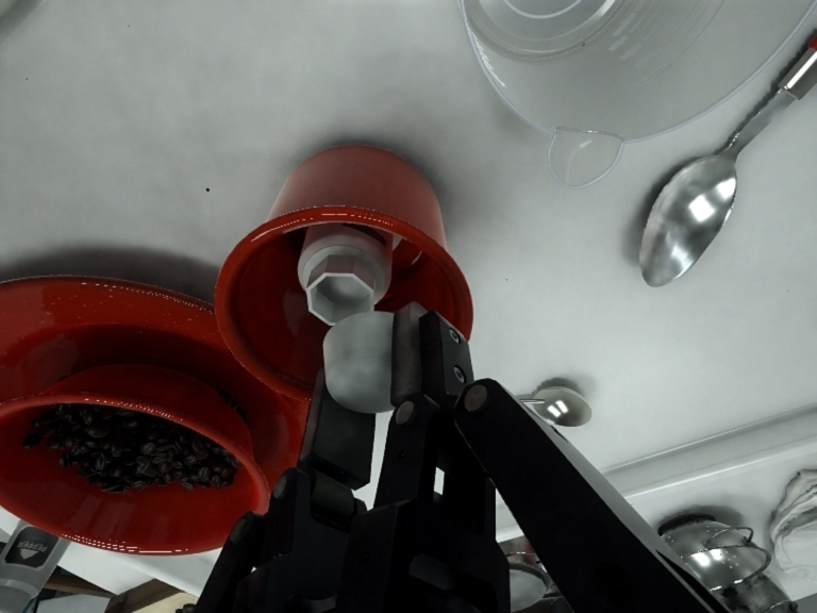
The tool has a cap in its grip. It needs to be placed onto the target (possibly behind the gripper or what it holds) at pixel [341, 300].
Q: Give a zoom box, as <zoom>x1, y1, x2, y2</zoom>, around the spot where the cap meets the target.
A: <zoom>330, 220, 540, 430</zoom>
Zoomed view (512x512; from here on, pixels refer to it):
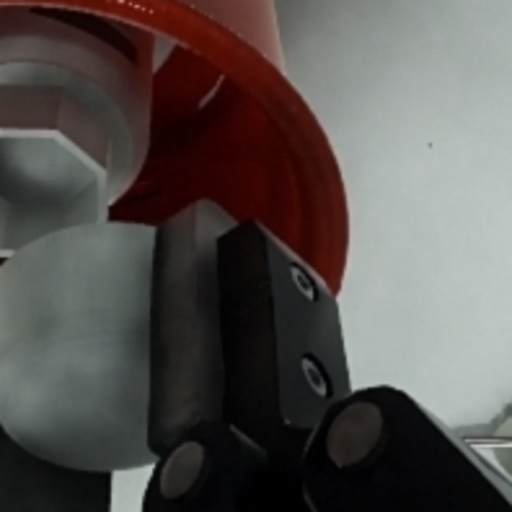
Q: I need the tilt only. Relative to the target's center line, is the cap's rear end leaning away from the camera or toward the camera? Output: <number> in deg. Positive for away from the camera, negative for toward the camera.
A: 6
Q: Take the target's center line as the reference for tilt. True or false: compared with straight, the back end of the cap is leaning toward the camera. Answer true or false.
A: false
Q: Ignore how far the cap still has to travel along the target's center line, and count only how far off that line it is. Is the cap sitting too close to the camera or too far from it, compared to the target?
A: Too close
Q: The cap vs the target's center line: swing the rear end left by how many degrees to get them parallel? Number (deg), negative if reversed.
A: 5
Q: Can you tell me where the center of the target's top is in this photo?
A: (28, 195)
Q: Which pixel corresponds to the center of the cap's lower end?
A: (108, 308)
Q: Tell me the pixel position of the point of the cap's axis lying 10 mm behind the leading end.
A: (111, 370)
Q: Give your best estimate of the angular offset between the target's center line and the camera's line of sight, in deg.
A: 38
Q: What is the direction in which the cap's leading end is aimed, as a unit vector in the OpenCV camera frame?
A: [-0.09, -0.70, 0.70]
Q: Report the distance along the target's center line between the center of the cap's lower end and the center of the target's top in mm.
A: 29.3 mm
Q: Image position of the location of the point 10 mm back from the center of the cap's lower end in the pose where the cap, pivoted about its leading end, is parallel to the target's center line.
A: (104, 363)
